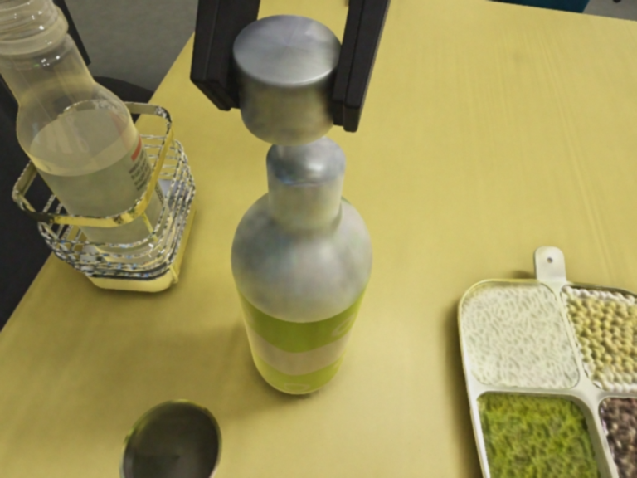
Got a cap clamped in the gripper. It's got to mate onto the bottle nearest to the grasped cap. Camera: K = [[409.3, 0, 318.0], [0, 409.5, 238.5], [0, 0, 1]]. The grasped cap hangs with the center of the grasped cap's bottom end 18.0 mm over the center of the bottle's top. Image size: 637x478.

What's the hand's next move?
Tilt the cap's top 4.3° away from the camera, pivoting on its leading end. Shift the cap 6 mm right and 2 mm toward the camera. Then slide it straight on.
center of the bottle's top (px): [306, 159]
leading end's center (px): [289, 112]
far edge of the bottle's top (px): [306, 132]
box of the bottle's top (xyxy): [266, 132, 346, 189]
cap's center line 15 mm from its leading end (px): [288, 70]
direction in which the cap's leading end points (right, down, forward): [-0.04, 0.49, 0.87]
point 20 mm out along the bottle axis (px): [308, 111]
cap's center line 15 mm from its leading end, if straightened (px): [288, 67]
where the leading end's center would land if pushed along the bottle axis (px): [289, 155]
